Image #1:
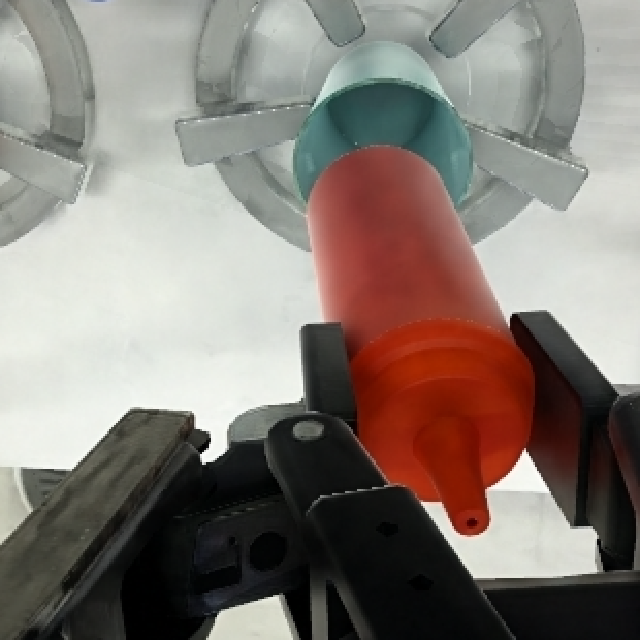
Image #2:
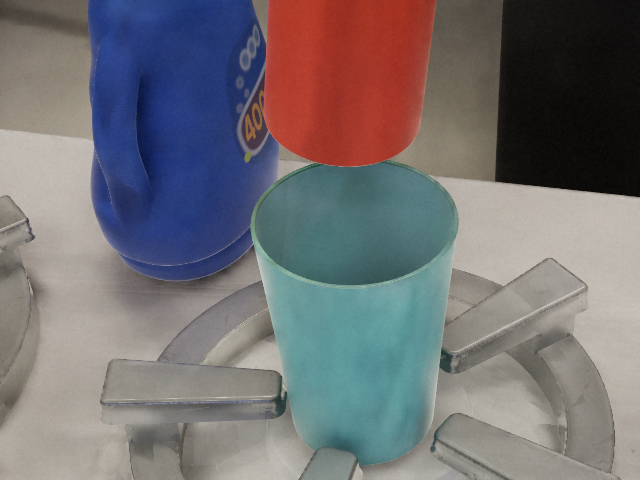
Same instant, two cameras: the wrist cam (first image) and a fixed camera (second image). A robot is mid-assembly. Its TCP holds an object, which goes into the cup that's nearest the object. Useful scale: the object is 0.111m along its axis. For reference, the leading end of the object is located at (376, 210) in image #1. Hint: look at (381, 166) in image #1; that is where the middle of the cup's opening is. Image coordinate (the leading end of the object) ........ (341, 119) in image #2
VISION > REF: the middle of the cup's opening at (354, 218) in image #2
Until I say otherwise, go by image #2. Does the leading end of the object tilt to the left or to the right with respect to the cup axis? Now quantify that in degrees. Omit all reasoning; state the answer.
Left, 6°
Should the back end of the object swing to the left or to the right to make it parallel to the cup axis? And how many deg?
Left, 6°
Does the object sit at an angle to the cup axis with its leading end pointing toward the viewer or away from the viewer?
Away
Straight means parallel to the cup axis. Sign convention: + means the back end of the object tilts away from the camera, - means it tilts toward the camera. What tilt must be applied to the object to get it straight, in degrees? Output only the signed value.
+3
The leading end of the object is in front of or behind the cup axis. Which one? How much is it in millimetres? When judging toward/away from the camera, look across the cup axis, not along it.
In front, 0.4 mm
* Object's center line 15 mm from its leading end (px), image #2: (346, 63)
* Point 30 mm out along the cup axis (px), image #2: (350, 113)
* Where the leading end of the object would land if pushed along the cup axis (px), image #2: (346, 220)
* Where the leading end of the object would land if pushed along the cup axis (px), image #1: (375, 169)
